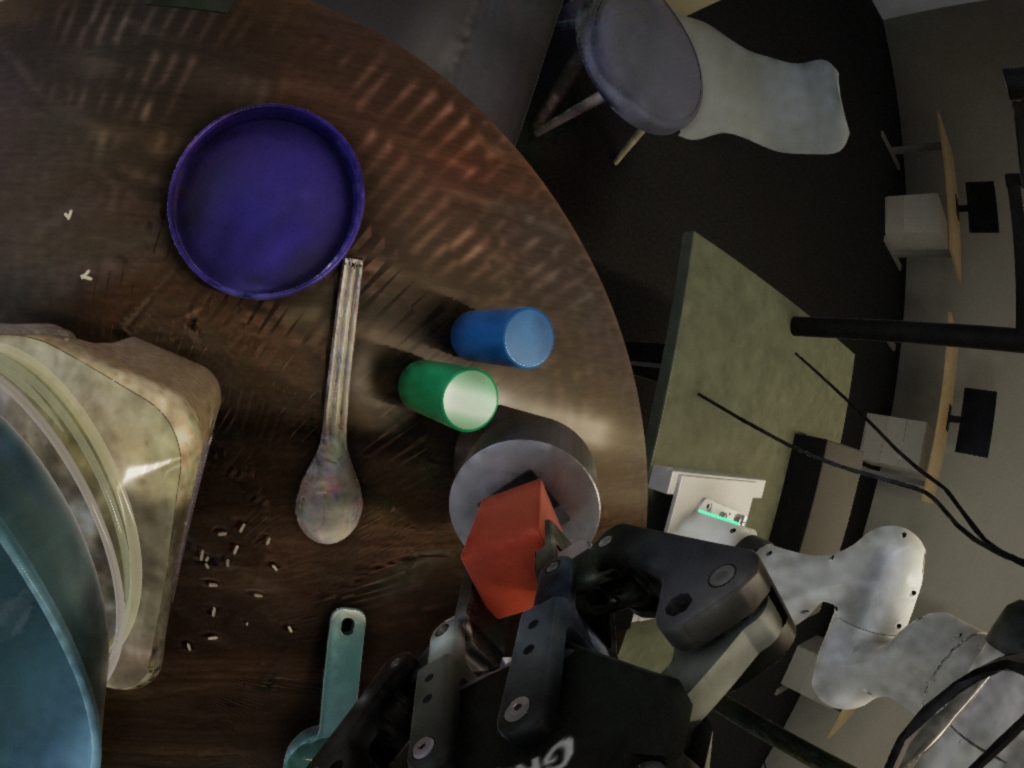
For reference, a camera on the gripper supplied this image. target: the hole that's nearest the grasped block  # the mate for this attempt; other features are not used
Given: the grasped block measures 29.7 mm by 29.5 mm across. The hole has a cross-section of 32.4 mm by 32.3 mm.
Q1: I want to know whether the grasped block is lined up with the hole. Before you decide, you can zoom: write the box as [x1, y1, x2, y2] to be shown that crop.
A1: [410, 400, 610, 600]
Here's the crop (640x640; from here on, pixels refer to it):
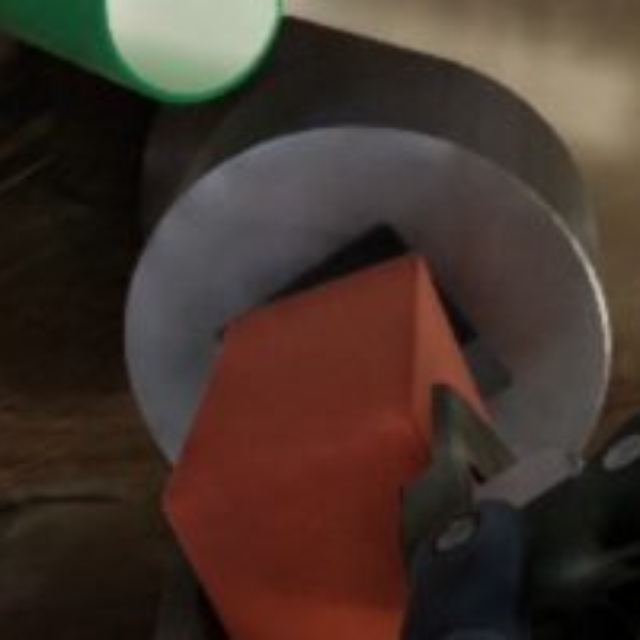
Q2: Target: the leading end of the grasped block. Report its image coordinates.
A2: x=360, y=371
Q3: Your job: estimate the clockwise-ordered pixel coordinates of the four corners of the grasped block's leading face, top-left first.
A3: x=227, y=315, x=418, y=246, x=492, y=424, x=305, y=488
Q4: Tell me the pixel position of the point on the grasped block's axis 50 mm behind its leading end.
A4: x=338, y=532
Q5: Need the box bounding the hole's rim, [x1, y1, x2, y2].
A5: [211, 218, 517, 488]
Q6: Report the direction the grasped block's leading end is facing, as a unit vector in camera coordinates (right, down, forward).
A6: [0.07, -0.11, 0.99]
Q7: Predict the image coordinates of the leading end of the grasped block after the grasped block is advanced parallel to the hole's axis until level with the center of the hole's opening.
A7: x=363, y=359
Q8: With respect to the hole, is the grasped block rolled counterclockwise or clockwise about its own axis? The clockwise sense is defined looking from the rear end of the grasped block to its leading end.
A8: Clockwise
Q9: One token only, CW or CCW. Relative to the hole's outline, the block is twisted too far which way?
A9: CW
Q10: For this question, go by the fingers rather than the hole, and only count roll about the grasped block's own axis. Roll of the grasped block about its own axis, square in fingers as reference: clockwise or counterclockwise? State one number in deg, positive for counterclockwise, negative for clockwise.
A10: -14
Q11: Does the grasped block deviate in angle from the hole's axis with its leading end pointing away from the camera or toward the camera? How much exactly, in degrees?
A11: Away, 6 degrees
